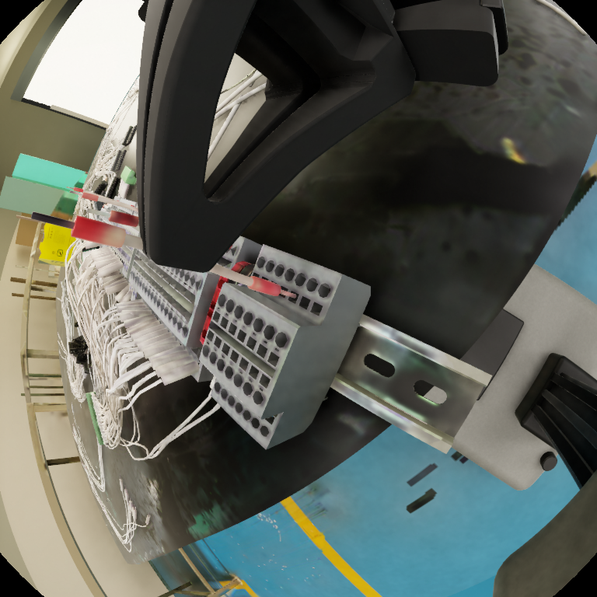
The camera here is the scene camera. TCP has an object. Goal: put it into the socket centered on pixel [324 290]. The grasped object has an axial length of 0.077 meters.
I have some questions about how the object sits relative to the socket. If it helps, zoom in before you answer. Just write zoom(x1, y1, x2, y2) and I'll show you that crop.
zoom(220, 240, 370, 390)
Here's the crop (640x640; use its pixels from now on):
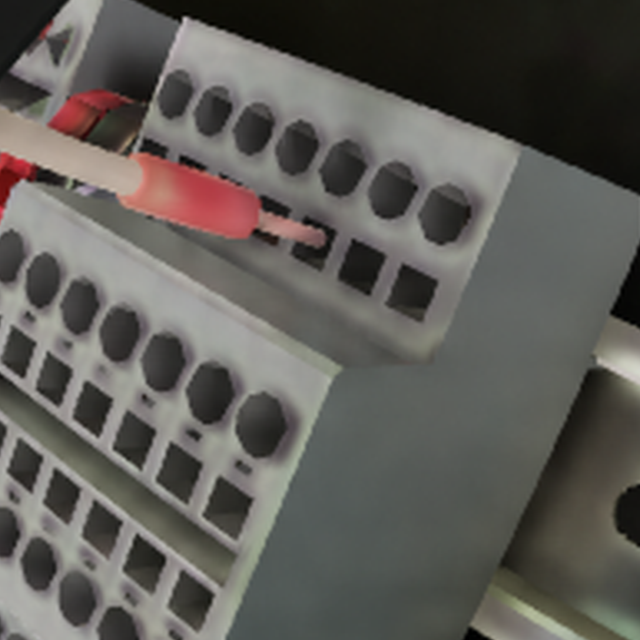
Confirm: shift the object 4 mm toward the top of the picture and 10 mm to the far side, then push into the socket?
No. That move goes the wrong way. Swing the object's tail end 4 deg toward the bottom of the picture, pivoting on its leading end. Shift the object 4 mm toward the top of the picture and 10 mm to the near side. Then guide it straight in.
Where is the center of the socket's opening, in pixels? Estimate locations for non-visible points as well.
(445, 214)
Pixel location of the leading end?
(320, 239)
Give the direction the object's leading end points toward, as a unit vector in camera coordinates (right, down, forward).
[0.54, 0.16, 0.83]
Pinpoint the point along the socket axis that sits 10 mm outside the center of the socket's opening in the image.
(373, 196)
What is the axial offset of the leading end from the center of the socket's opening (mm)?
2 mm
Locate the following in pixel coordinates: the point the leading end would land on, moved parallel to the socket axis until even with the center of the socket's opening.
(331, 241)
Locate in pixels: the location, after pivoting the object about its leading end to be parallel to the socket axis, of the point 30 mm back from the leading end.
(24, 187)
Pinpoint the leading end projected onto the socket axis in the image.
(434, 211)
